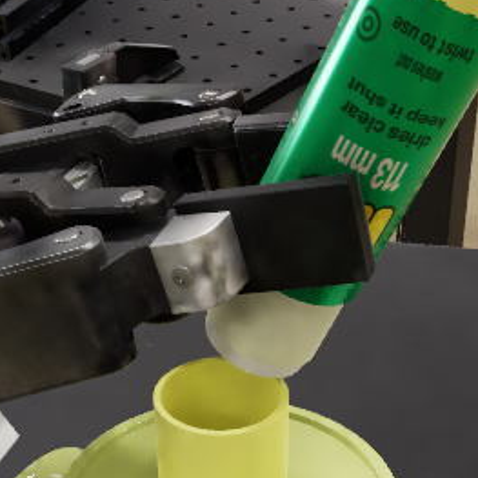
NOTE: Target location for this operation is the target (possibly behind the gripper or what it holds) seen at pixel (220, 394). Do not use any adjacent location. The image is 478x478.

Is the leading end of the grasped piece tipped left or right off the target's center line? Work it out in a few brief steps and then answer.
Leading end at [253, 341]
50 mm back along its center line: [347, 167]
If it were straight, that would be at [252, 139]
The difference has a component of 94.5 px right
At about 4.82 px/mm, that's 94.5 / 4.82 = 19.6 mm
Its rear end leans asin(19.6 / 50) = 23° that way, so its leading end points left
Answer: left
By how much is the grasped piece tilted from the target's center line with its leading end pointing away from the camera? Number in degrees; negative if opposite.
7
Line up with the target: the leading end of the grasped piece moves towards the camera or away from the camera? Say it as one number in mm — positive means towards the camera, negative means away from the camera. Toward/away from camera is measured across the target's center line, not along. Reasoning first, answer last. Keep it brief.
Leading end at [253, 341], target at [220, 394]
Gap along the axis ≈ 7.9 mm
Pushed straight in, it lands at [254, 369]
Its miss has a component of 23.6 px away from the camera
Scale that way ≈ 2.46 px/mm
Offset = 23.6 / 2.46 = 9.6 mm
Answer: 9.6
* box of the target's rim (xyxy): [160, 360, 280, 430]
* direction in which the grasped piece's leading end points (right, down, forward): [-0.38, 0.71, 0.59]
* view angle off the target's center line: 55°
